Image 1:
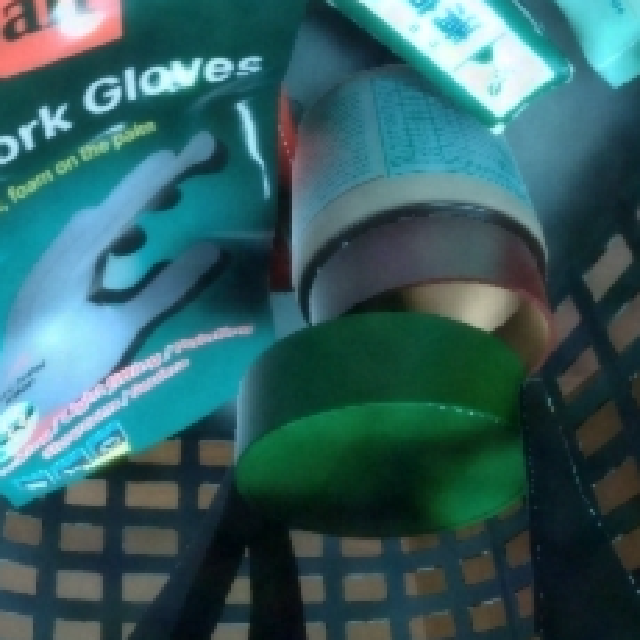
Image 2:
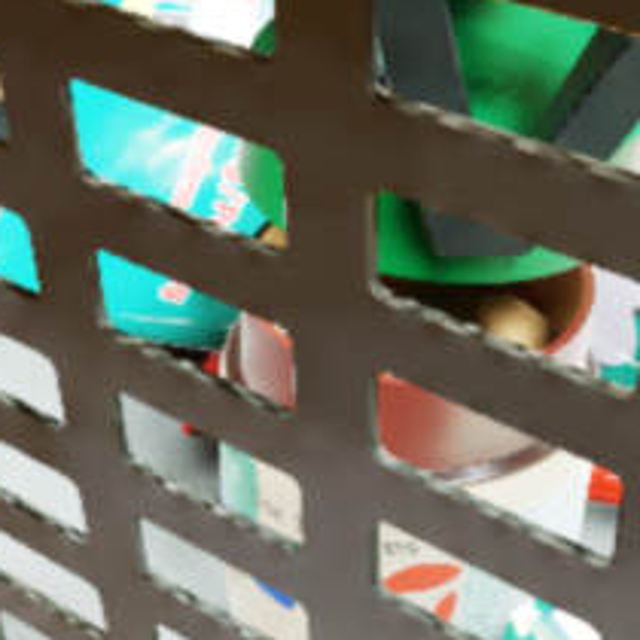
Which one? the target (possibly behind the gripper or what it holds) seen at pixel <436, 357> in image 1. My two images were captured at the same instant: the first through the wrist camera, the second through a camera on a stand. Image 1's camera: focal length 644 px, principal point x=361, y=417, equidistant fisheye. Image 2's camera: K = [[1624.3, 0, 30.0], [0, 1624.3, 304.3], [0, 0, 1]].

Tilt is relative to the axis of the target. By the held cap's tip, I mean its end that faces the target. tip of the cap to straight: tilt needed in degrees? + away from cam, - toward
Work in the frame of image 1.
-4°

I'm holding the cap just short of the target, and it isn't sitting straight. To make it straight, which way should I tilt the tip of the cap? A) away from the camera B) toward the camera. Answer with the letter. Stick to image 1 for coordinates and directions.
B

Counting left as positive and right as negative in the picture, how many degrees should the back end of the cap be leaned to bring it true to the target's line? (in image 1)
-3°

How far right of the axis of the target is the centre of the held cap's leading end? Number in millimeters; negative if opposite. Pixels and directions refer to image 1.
-13.9

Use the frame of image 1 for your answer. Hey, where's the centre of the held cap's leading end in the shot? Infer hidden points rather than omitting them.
x=384, y=405

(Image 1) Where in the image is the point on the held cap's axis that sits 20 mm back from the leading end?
x=388, y=484

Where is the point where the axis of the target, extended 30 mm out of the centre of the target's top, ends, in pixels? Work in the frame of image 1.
x=455, y=471

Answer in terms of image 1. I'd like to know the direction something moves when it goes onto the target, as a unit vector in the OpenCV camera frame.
[-0.09, -0.88, 0.47]

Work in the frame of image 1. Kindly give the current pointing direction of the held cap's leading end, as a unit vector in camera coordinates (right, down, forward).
[-0.03, -0.86, 0.52]

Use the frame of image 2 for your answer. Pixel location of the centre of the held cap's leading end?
x=432, y=171

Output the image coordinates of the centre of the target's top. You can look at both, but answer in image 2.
x=413, y=272

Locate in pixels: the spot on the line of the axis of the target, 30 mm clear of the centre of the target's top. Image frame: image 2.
x=424, y=121

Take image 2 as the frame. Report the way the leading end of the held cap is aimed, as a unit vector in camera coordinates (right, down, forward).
[0.01, 0.81, 0.59]

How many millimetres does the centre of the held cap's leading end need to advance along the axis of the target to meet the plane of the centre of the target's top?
11.6 mm

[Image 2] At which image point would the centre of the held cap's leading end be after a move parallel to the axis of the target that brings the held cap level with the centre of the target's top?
x=428, y=226

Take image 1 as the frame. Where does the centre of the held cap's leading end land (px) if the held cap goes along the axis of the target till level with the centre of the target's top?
x=379, y=363

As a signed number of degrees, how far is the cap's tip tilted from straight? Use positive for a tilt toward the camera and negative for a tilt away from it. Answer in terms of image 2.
+3°

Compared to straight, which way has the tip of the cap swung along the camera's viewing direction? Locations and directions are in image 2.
Toward the camera
